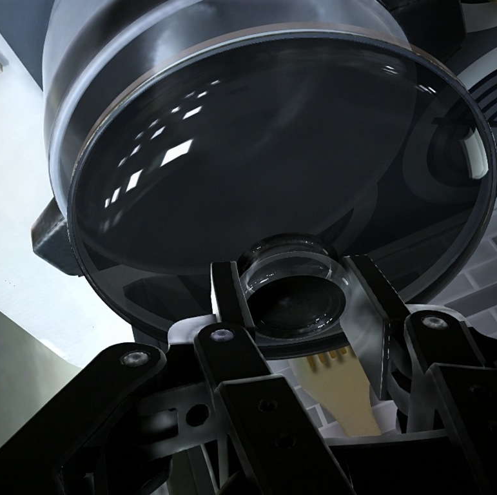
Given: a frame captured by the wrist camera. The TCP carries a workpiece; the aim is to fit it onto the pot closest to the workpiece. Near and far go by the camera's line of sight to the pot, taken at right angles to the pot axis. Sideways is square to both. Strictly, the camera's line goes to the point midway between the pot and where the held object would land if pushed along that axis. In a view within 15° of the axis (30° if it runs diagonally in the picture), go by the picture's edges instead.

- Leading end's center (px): [276, 217]
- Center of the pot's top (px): [240, 158]
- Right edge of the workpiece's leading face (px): [489, 147]
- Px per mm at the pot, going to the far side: 2.1
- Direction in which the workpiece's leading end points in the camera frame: [-0.04, -0.72, 0.69]
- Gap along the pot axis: 28.4 mm
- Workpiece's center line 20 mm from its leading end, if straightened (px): [300, 267]
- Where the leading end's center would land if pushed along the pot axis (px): [247, 155]
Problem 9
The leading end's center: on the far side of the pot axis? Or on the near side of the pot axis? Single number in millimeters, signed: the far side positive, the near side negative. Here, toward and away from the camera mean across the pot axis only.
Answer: -0.1
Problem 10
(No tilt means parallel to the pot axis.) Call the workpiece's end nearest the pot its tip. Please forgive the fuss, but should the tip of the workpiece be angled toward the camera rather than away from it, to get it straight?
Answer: Yes
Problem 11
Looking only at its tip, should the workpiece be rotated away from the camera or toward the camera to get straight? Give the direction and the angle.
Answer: Toward the camera, 9°
